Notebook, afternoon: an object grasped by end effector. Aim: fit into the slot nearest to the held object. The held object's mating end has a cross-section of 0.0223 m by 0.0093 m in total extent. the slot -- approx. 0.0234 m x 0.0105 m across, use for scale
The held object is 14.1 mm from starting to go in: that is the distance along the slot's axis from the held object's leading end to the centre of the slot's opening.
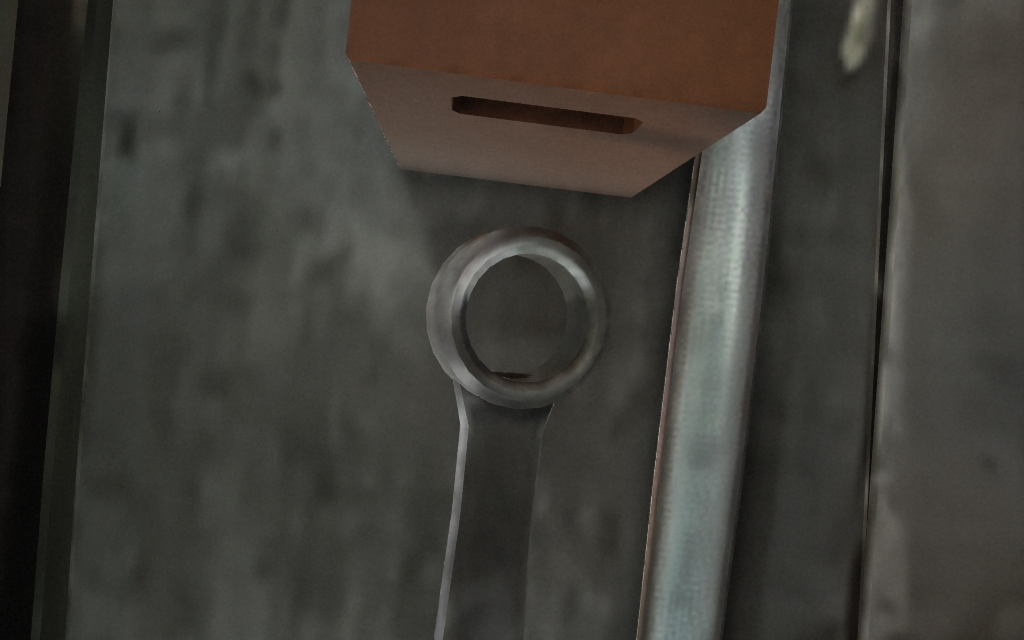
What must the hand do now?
Twist the object 15° counterclockwise, as seen from its rear end. Then slide it straight in.
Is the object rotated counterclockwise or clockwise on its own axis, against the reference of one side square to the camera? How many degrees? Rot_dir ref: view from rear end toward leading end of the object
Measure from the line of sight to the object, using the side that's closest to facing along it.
18° clockwise
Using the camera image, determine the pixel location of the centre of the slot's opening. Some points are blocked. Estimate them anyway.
(545, 116)
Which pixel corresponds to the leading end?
(528, 227)
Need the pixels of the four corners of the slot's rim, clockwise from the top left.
(450, 94), (646, 119), (630, 135), (452, 112)
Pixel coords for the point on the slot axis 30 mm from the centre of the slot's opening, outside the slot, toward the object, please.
(517, 355)
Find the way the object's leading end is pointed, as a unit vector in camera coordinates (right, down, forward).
[0.10, -0.99, -0.02]
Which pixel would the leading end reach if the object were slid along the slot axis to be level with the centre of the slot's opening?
(541, 115)
